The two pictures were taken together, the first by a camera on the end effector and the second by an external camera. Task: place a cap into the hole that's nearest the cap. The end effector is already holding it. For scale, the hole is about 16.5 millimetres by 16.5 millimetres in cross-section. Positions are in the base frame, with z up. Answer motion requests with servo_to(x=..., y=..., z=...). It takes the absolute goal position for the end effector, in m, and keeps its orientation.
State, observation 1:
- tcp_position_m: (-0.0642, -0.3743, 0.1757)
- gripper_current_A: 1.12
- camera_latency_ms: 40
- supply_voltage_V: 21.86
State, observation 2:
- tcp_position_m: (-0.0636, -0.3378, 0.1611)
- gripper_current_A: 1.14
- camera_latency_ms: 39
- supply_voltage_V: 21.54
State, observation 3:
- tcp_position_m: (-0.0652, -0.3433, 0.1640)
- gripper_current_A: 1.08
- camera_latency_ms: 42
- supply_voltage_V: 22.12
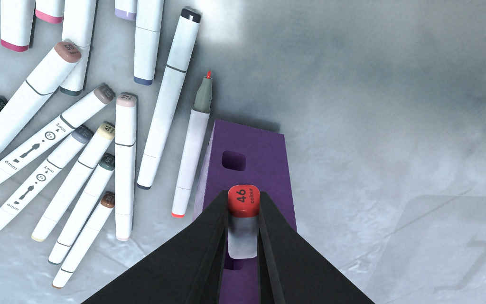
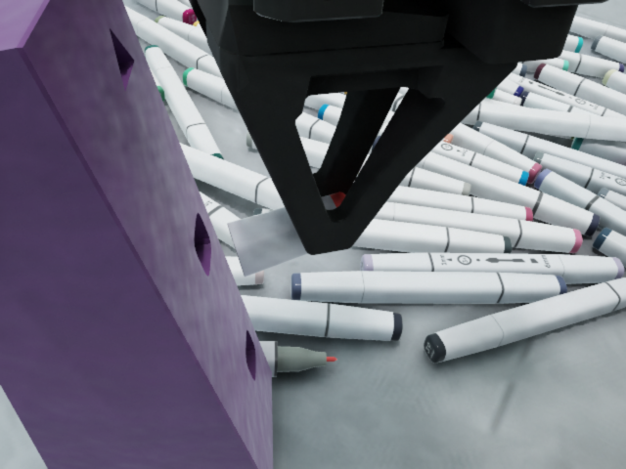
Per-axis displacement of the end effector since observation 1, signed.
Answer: (-0.0010, 0.0310, -0.0117)
